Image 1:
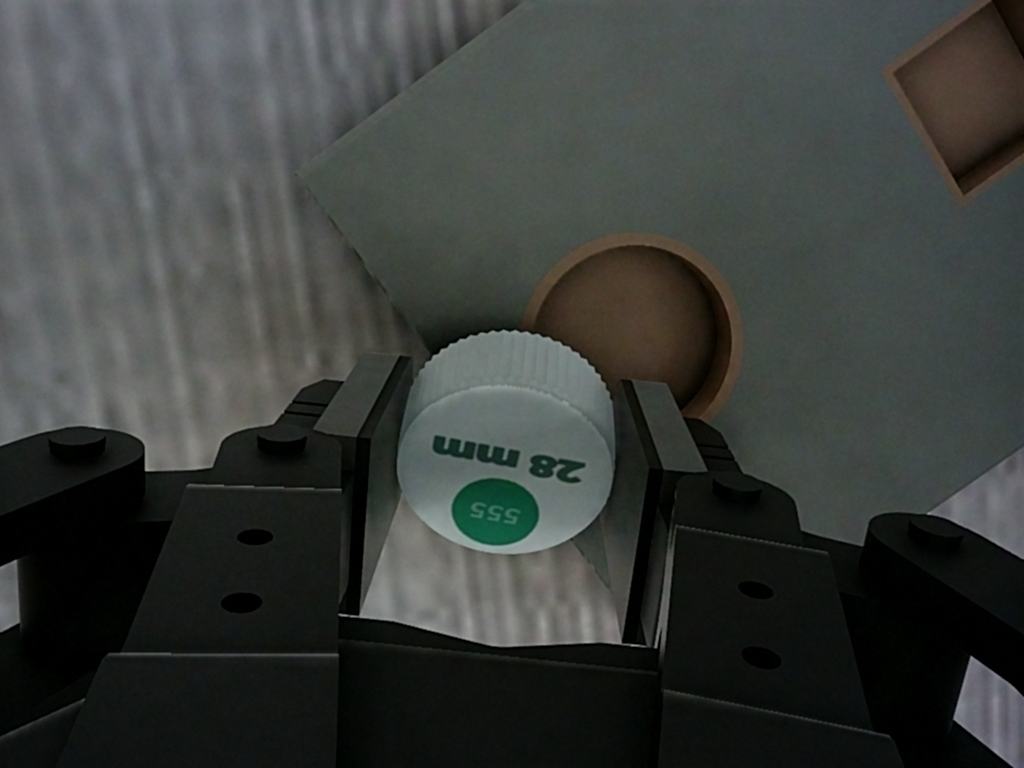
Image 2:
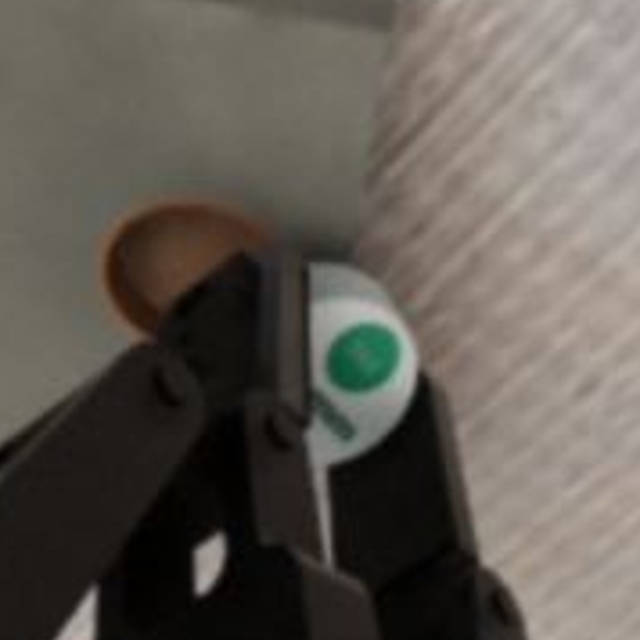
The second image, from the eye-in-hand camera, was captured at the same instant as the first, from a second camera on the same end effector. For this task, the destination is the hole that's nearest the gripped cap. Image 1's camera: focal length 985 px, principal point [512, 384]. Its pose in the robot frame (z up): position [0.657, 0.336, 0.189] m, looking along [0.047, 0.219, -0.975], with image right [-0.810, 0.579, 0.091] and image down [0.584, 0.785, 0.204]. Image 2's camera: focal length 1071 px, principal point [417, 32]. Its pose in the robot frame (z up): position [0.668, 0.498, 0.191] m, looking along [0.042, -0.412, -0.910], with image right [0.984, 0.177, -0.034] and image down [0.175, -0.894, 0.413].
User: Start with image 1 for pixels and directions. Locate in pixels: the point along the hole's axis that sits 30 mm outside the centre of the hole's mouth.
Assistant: [682, 388]

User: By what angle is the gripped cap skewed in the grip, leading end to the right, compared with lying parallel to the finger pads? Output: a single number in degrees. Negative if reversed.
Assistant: 0

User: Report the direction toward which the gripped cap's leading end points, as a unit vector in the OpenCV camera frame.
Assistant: [0.05, -0.54, 0.84]

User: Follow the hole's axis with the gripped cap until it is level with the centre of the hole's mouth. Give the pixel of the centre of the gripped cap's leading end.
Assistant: [505, 409]

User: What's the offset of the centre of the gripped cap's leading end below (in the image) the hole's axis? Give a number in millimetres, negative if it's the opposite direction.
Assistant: 9.3

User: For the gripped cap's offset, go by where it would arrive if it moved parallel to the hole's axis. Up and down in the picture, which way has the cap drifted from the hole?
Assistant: Down

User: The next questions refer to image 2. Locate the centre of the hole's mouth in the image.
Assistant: [196, 280]

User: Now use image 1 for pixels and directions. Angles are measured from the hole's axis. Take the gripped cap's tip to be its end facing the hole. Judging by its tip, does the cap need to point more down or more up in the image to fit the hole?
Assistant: down

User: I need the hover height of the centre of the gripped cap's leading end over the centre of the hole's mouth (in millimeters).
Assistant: 6.9 mm

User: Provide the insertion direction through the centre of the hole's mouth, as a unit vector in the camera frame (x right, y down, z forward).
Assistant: [-0.09, -0.20, 0.97]

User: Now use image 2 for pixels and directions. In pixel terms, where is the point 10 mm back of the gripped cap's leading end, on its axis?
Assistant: [323, 377]

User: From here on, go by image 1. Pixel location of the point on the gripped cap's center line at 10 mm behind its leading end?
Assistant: [506, 460]

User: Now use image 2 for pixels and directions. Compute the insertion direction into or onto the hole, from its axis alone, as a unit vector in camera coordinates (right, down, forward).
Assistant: [0.03, -0.41, 0.91]

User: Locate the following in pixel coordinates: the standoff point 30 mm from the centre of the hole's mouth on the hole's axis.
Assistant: [151, 407]

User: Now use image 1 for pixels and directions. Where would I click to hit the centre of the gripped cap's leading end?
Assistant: [509, 419]

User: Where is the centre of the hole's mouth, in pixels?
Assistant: [632, 348]

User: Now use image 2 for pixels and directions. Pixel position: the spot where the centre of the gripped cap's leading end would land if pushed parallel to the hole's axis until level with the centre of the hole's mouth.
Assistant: [314, 318]

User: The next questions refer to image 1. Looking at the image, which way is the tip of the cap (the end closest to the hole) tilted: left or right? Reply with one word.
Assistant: right

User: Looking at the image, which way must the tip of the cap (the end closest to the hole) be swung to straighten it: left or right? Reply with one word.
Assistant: left

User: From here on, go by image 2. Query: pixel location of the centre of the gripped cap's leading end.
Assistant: [309, 345]
